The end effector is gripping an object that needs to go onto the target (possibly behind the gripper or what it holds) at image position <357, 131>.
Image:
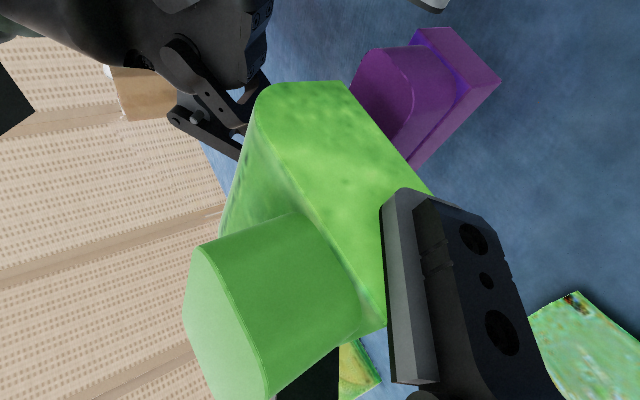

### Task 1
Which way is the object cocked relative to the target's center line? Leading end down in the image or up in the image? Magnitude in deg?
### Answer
0°

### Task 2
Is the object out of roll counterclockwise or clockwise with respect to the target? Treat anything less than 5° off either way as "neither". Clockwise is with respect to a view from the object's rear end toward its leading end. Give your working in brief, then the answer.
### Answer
Across its leading end, its midline runs from [304, 146] to [402, 288]
Matched to the target, that would run from [305, 145] to [401, 288]
So it's rolled about 1° counterclockwise
So: neither

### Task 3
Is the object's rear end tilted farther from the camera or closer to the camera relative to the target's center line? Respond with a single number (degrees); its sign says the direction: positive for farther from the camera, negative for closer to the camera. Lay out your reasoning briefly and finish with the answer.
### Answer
If it were straight, the object would be seen about 58° from end-on
It's seen about 49° from end-on
Its rear end leans 58 - 49 = 9° closer to the camera, so its leading end points farther from the camera
So: -9

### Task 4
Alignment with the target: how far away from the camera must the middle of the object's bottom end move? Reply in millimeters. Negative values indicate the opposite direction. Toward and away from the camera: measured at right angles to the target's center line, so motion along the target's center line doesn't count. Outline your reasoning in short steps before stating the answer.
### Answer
Leading end at [349, 211], target at [357, 131]
Gap along the axis ≈ 18.0 mm
Pushed straight on, it lands at [385, 196]
Its miss has a component of 7.7 px closer to the camera
Scale that way ≈ 1.62 px/mm
Offset = 7.7 / 1.62 = 4.8 mm
So: 4.8

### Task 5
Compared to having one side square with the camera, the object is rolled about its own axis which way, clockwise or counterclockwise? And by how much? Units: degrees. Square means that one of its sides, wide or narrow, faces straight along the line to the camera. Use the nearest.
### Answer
Counterclockwise, 17°
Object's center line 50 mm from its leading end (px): [218, 267]
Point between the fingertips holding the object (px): [353, 266]
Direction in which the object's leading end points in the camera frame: [0.75, -0.27, 0.60]
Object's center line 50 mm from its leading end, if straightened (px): [211, 265]
